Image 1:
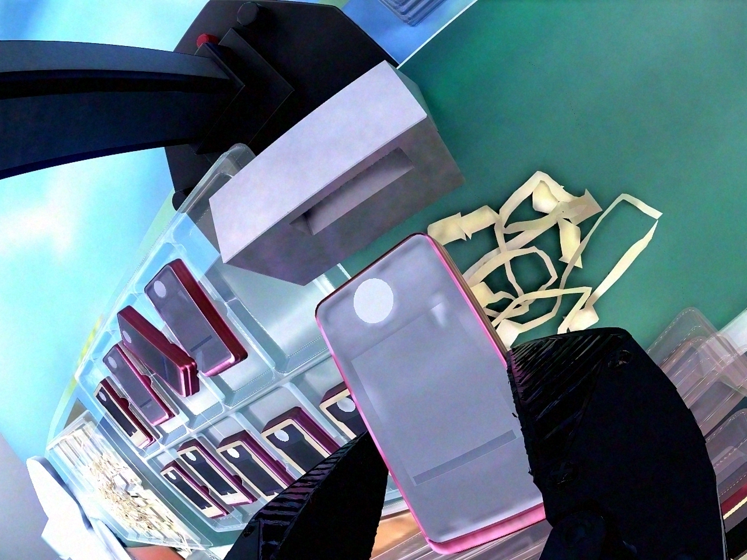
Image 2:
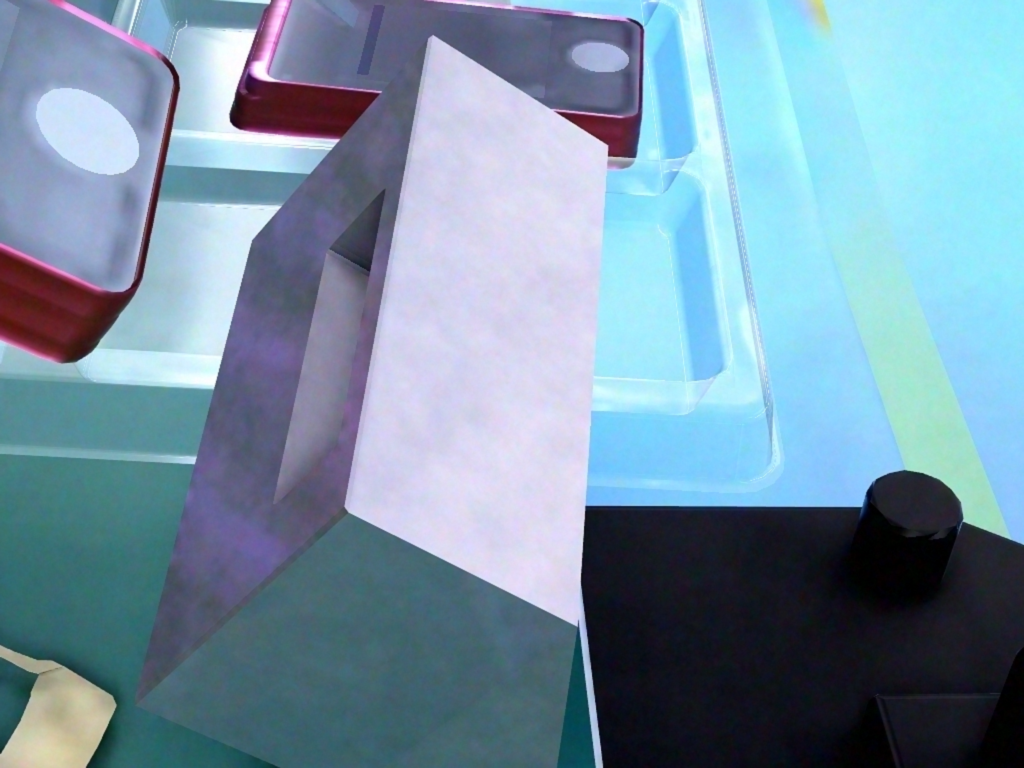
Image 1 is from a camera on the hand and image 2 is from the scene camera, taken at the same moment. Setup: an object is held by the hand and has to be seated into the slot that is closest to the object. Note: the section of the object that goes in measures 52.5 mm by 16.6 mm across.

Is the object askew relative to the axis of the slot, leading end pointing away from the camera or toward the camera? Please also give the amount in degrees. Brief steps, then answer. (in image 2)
Leading end at (138, 214)
10 mm back along its center line: (74, 183)
If it were straight, that would be at (76, 180)
The difference has a component of 0.4 px toward the camera
At about 1.04 px/mm, that's 0.4 / 1.04 = 0.4 mm
Its tail end leans asin(0.4 / 10) = 2° that way, so its leading end points away from the camera
So: Away, 2 degrees
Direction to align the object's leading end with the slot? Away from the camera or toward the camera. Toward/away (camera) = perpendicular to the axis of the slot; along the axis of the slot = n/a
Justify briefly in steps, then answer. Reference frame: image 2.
Image 2: leading end at (138, 214), slot at (331, 339)
Image 1: leading end at (373, 272), slot at (351, 194)
Let g be the gap along the axis, d the offset away from image 2's camera, and s the offset downward in image 2
s ≈ -2.6 mm
In image 2 it looks 32.6 mm out along the axis: 0.96 g + 0.29 d = 32.6
In image 1 it looks -5.3 mm across the axis (right is positive): -0.5 d + 0.86 s = -5.3
Solving: g = 32.1 mm, d = 6.1 mm
So: Toward
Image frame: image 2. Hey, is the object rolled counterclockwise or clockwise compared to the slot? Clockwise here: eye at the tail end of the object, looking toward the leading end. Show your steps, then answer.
Across its leading end, its midline runs from (113, 249) to (165, 178)
Matched to the slot, that would run from (113, 247) to (165, 179)
So it's rolled about 2° counterclockwise
So: Counterclockwise
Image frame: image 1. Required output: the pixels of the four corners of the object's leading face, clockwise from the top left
(312, 305), (417, 227), (433, 239), (336, 308)
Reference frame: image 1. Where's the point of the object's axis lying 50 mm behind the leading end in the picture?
(439, 394)
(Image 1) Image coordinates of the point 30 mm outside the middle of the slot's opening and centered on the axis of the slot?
(381, 257)
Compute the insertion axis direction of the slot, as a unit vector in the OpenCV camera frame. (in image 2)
[0.81, 0.45, 0.39]
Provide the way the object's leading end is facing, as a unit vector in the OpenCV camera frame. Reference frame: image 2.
[0.82, 0.39, 0.42]
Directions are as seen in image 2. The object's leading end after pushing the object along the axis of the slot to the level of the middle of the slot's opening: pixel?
(329, 318)
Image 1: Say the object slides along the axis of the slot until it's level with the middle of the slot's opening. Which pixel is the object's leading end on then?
(342, 204)
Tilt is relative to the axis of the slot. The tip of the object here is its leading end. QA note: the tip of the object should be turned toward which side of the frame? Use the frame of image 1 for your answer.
Right
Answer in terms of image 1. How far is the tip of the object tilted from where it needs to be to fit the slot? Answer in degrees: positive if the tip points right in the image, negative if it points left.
-4°
